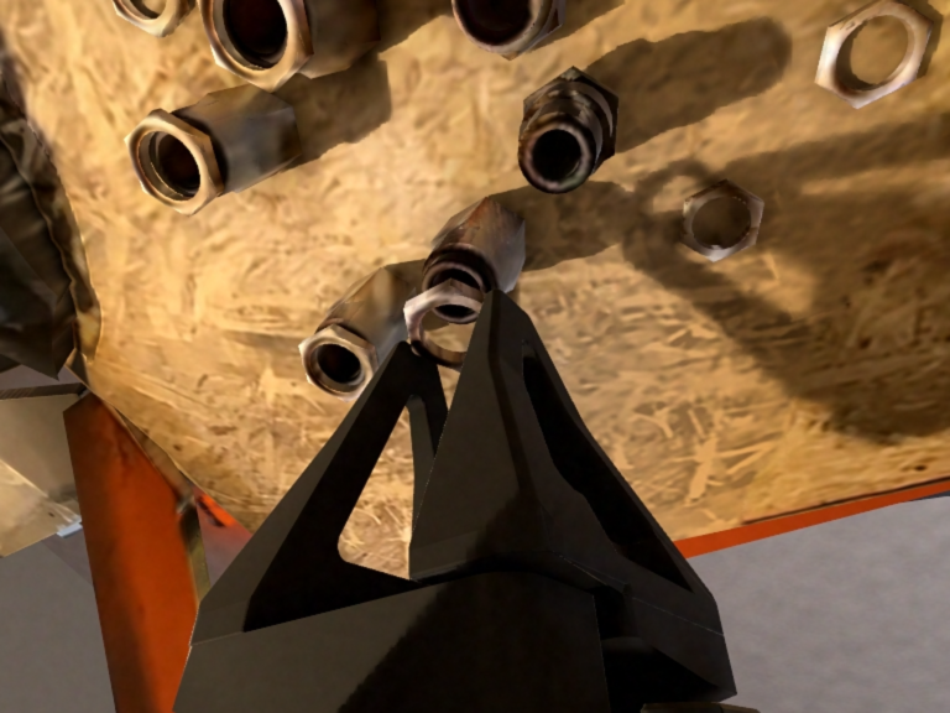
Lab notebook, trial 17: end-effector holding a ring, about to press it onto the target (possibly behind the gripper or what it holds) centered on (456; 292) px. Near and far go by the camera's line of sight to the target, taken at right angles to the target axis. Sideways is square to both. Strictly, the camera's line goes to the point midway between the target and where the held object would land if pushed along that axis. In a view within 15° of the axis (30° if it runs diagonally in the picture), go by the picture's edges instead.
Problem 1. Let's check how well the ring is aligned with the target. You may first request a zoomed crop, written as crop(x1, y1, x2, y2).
crop(350, 210, 560, 420)
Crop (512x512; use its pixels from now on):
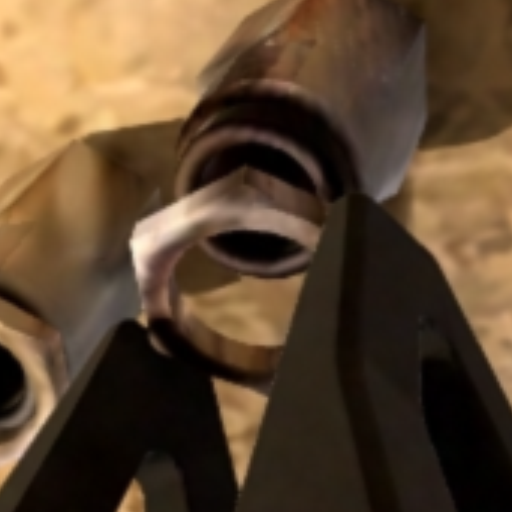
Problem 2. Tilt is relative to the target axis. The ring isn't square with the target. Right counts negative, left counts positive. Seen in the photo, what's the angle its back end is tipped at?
-10°
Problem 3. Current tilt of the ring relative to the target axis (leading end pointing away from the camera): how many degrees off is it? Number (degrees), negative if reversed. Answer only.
-5
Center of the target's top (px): (259, 200)
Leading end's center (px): (261, 279)
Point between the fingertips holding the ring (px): (267, 290)
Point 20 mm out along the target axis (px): (210, 283)
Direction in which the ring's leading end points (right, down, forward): [0.11, -0.67, 0.74]
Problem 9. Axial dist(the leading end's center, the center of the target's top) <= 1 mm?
No
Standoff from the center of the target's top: 17 mm
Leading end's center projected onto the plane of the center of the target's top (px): (297, 210)
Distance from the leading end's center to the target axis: 5 mm
